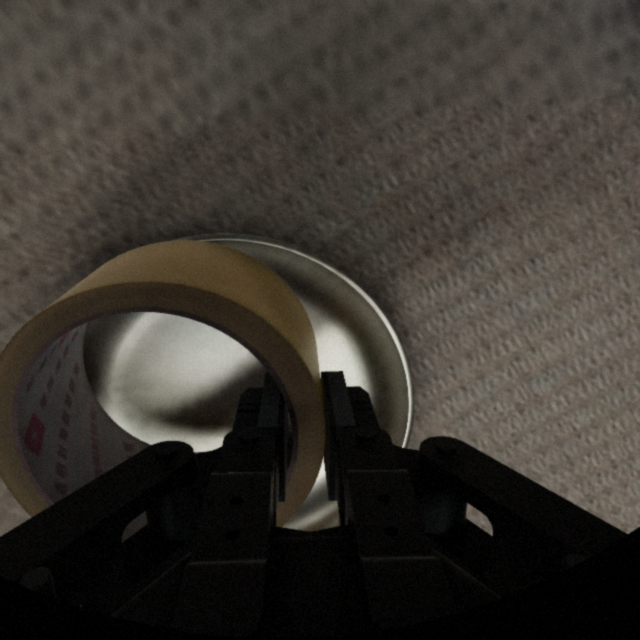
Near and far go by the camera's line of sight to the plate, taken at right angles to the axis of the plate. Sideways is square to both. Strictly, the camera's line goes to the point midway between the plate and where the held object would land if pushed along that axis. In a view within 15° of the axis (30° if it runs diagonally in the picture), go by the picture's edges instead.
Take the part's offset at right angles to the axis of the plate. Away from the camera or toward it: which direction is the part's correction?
Away from the camera.

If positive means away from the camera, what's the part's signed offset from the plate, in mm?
-16.8 mm

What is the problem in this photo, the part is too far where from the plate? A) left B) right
A

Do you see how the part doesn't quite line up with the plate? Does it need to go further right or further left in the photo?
It needs to go further right.

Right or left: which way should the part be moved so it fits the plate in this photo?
right
